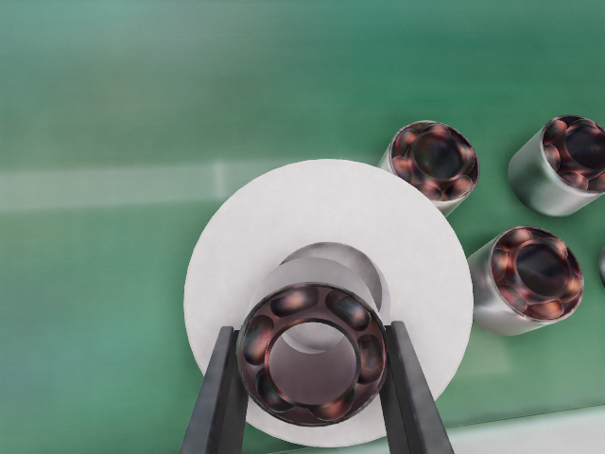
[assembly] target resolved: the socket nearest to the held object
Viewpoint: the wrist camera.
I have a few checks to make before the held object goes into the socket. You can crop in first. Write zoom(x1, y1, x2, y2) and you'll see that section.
zoom(170, 154, 470, 454)
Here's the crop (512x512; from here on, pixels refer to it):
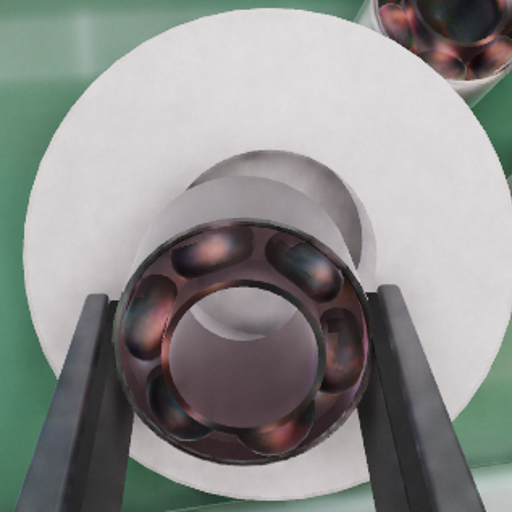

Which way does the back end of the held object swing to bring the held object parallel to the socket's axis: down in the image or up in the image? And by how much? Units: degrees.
up, 8.1°

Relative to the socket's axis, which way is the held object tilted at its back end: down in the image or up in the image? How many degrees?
down, 8.1°

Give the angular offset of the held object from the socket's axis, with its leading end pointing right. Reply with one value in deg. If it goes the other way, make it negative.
0.0

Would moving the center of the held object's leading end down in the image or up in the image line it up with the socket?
up

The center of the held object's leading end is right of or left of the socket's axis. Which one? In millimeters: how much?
left, 5.7 mm

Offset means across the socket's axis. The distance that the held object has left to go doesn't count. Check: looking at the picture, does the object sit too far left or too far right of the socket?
Too far left

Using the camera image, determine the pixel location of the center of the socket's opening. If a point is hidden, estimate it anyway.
[269, 256]

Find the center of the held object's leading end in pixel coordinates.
[242, 281]

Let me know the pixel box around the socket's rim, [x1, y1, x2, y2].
[163, 150, 376, 362]

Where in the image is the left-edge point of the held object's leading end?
[134, 281]

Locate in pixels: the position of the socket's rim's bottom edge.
[269, 363]

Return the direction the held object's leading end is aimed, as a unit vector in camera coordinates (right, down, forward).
[0.02, -0.16, 0.99]

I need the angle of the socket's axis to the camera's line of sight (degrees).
10.3°

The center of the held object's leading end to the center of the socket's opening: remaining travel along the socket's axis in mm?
Unclear from nearly end-on: probably 3 to 23 mm. A look from the side would help.

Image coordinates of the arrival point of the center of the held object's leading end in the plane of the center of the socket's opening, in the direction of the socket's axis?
[242, 275]

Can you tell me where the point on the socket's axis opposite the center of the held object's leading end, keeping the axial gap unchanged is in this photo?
[270, 261]

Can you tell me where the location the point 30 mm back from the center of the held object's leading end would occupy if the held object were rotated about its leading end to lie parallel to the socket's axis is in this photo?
[243, 317]
